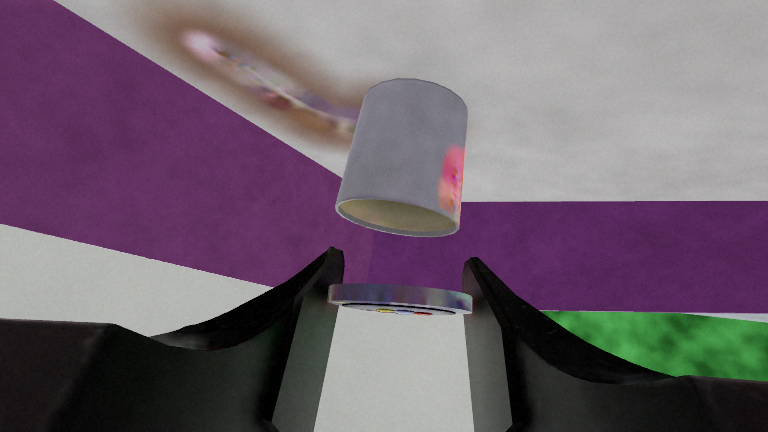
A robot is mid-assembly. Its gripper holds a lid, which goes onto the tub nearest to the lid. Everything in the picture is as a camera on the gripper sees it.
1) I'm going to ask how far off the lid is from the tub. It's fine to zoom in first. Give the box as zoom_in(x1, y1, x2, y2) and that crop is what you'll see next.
zoom_in(250, 130, 490, 370)
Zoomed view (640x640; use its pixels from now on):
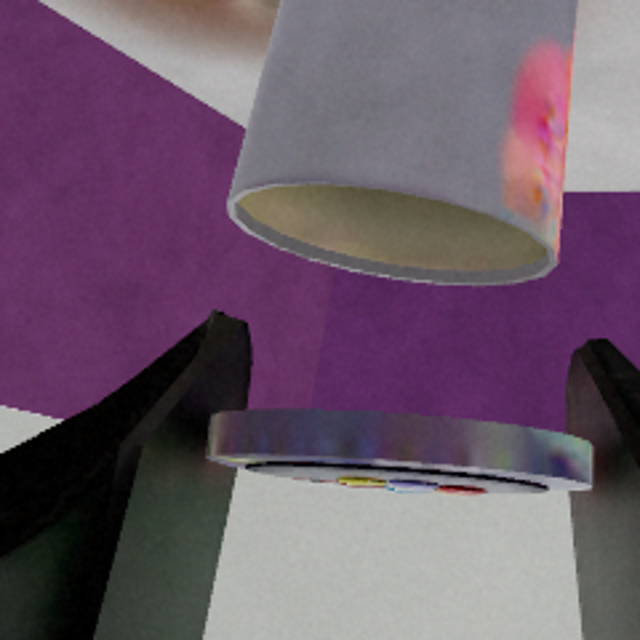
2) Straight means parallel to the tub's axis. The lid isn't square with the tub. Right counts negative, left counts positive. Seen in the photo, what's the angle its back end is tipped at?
-5.6°
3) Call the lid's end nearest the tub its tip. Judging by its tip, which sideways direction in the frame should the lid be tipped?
Right
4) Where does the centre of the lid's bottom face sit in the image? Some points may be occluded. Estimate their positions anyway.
(398,435)
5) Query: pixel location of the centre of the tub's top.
(390,240)
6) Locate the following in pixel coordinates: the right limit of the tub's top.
(496,258)
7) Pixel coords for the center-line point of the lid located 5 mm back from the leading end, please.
(396,475)
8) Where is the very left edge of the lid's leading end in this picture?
(208,420)
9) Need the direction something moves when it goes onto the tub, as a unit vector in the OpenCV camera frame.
[0.17, -0.95, 0.26]
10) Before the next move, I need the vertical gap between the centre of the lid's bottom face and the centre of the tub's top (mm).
24.8
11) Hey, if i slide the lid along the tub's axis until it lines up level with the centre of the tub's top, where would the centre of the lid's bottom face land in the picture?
(428,246)
